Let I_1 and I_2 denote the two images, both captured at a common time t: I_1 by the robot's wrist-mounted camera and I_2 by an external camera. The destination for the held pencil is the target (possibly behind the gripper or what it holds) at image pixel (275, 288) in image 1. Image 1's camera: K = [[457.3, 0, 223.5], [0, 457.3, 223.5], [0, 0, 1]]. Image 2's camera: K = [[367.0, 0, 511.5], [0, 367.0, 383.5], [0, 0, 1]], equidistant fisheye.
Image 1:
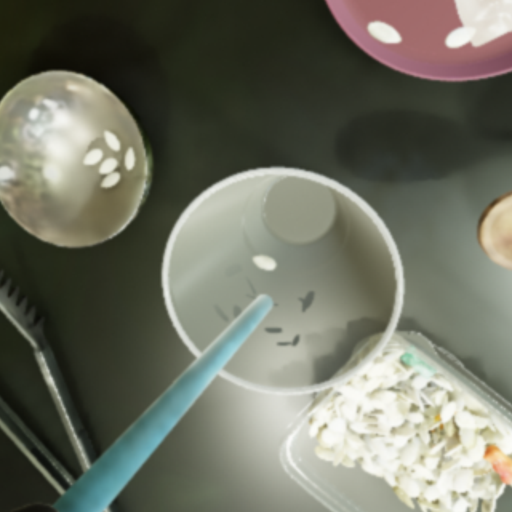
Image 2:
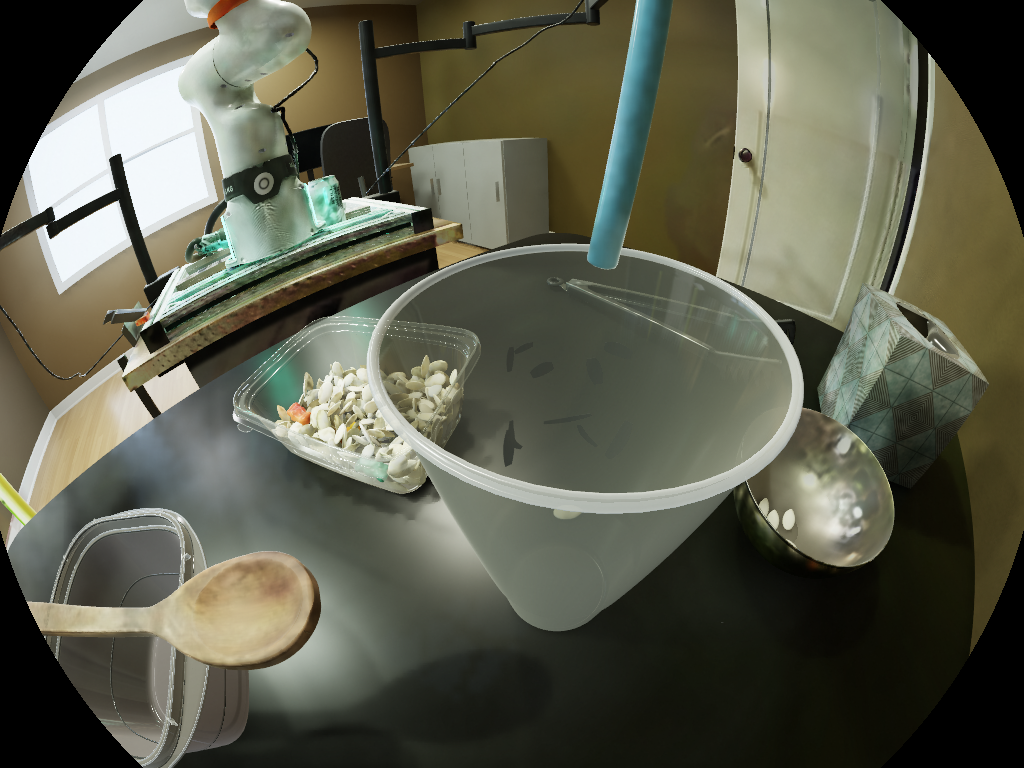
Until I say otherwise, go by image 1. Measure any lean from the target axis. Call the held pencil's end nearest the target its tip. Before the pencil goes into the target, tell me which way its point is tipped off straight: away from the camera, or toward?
Away
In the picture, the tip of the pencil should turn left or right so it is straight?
left
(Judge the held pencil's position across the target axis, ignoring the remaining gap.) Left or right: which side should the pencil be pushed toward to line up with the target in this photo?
right
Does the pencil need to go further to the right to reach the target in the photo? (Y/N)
Y
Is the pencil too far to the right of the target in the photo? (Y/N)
N
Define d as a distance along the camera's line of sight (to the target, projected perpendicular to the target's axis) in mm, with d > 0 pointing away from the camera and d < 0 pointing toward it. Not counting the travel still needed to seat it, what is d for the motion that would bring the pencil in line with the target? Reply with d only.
-3
